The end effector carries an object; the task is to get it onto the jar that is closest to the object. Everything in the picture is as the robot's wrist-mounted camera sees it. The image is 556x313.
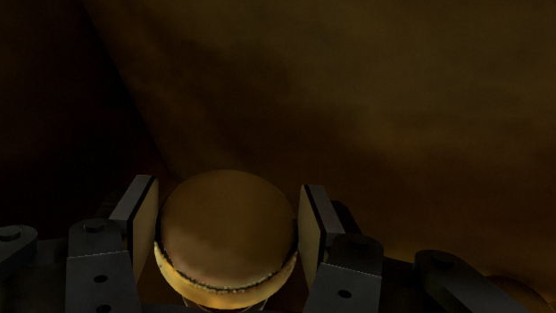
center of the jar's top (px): (225, 265)
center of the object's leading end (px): (226, 239)
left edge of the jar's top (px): (181, 265)
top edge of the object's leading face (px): (226, 183)
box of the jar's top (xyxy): [183, 223, 268, 311]
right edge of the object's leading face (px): (297, 240)
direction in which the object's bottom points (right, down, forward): [-0.04, 0.72, 0.69]
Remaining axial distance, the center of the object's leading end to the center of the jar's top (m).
Can't tell exactly when looking along the axis: about 0.062 to 0.087 m. A look from the side would help.
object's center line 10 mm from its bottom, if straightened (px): (226, 231)
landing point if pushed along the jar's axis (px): (226, 279)
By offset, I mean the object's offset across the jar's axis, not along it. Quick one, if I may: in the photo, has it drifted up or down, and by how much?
Down, 7 mm
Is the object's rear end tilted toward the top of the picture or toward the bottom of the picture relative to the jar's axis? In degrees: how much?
15 degrees up
